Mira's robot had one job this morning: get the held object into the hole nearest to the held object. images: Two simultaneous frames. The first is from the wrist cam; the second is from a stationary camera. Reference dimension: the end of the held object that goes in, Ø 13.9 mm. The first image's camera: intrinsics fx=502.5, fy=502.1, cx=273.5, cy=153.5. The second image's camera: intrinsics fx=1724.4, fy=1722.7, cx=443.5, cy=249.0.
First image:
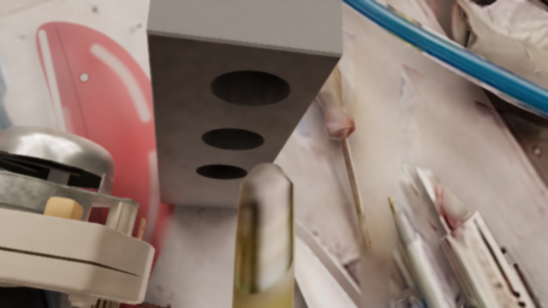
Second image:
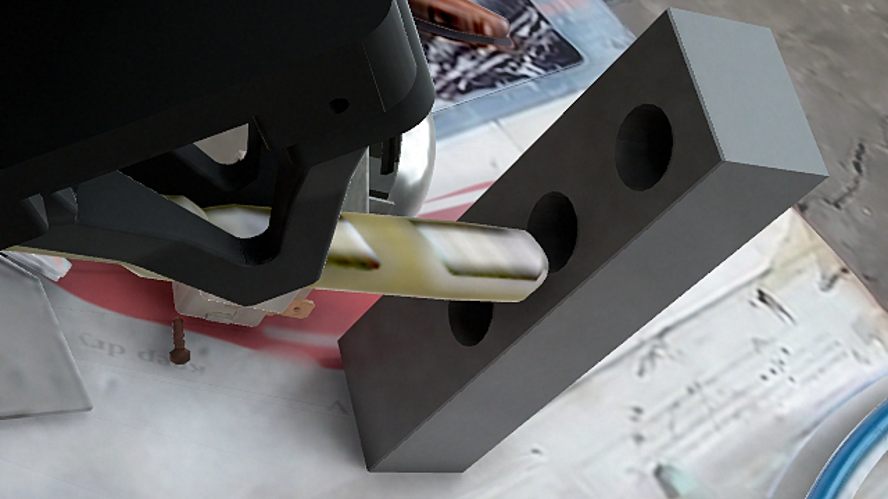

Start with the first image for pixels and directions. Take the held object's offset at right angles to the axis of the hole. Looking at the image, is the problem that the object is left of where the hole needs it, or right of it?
It's right of it.

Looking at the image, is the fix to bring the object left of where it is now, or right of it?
The fix is to bring it left.
